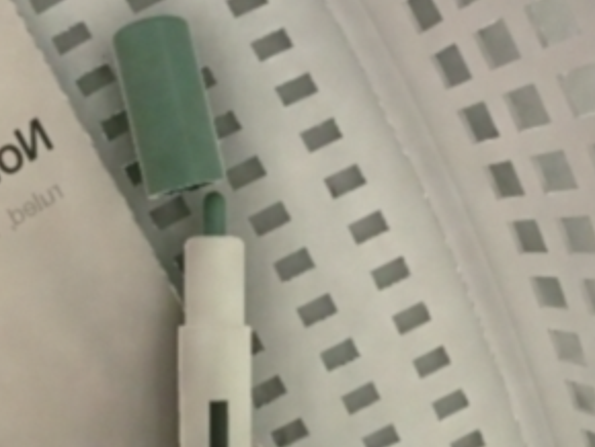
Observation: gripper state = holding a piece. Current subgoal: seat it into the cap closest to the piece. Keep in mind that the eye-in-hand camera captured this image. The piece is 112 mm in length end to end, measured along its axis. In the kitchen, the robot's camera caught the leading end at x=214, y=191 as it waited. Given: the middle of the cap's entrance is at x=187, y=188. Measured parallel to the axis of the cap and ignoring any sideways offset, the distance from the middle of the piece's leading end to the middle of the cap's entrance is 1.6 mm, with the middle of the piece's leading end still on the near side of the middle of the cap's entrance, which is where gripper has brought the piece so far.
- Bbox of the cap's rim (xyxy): [158, 181, 216, 196]
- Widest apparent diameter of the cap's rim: 60 px
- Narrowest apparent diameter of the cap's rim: 4 px
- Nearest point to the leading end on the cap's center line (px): x=189, y=197
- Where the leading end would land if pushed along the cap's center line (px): x=212, y=182
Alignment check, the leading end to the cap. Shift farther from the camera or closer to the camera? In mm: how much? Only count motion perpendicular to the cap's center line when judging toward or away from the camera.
Unclear from this view: probably between 8.0 mm closer and 11.0 mm farther. I'd look again from closer, or from another side.
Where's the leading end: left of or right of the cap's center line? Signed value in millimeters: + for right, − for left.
4.4
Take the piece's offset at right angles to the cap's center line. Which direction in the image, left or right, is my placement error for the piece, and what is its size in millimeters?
Right, 4.4 mm
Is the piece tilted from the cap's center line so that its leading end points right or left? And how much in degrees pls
13 degrees right
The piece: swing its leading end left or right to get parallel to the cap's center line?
Left
